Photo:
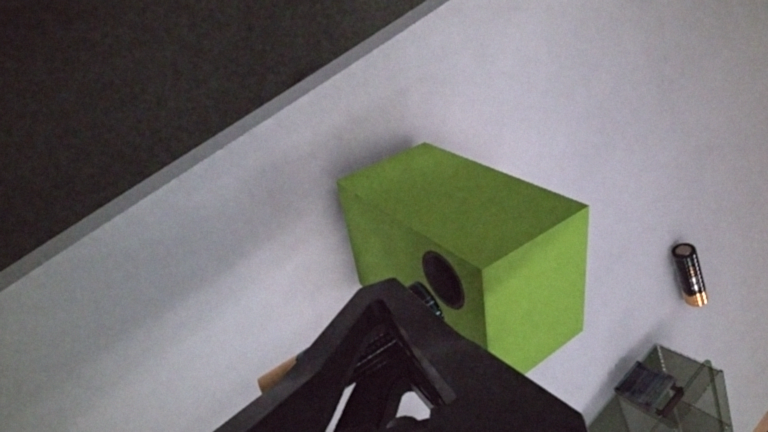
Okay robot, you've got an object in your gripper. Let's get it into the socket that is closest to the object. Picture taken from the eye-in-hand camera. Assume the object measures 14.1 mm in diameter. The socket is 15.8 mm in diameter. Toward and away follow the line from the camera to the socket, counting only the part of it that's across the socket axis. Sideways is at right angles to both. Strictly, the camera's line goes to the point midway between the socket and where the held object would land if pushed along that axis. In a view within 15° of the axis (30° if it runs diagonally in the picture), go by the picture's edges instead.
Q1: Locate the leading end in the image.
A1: (431,301)

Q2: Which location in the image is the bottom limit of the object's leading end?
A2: (445,324)

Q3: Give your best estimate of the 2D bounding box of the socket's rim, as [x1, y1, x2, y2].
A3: [425, 255, 461, 305]

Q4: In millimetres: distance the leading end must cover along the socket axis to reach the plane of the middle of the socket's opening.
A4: 8 mm

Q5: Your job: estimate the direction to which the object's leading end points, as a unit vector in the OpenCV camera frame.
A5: [0.84, -0.48, 0.24]

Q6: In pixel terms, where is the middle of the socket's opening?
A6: (442,280)

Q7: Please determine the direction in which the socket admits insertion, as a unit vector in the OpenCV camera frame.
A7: [0.82, -0.40, 0.42]

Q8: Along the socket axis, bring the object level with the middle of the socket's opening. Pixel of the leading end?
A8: (453,288)

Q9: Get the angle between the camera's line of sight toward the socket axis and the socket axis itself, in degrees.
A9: 63

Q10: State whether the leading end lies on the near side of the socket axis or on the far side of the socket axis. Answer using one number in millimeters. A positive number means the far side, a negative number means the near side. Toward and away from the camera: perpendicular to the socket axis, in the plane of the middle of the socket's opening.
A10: -3

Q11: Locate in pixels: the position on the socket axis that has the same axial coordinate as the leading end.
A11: (420,293)

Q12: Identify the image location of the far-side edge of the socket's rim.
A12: (432,286)

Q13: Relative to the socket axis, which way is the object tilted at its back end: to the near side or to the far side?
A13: far side

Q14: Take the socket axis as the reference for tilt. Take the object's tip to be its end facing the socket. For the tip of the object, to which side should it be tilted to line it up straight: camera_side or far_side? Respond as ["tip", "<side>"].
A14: ["tip", "far_side"]

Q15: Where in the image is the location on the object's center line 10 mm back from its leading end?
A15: (400,321)
